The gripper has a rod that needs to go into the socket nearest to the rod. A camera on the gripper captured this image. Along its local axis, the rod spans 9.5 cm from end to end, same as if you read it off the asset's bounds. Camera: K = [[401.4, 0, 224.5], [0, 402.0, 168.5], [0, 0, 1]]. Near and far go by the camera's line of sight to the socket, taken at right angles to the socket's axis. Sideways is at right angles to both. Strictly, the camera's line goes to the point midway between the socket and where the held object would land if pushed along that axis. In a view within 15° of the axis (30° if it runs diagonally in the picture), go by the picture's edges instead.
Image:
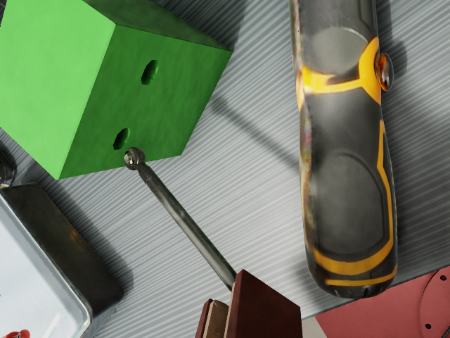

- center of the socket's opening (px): (121, 139)
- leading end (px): (128, 151)
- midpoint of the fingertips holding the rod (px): (251, 307)
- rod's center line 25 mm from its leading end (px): (162, 193)
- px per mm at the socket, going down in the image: 2.4
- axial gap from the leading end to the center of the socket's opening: 6.2 mm
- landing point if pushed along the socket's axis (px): (118, 142)
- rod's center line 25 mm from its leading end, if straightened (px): (171, 187)
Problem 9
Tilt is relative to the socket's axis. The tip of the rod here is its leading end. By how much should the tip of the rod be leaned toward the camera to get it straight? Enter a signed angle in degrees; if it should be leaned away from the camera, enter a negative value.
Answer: 4.5°
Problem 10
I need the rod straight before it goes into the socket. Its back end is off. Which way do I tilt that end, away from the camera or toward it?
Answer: Away from the camera.
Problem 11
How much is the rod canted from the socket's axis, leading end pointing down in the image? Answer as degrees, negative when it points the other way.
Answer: -9.6
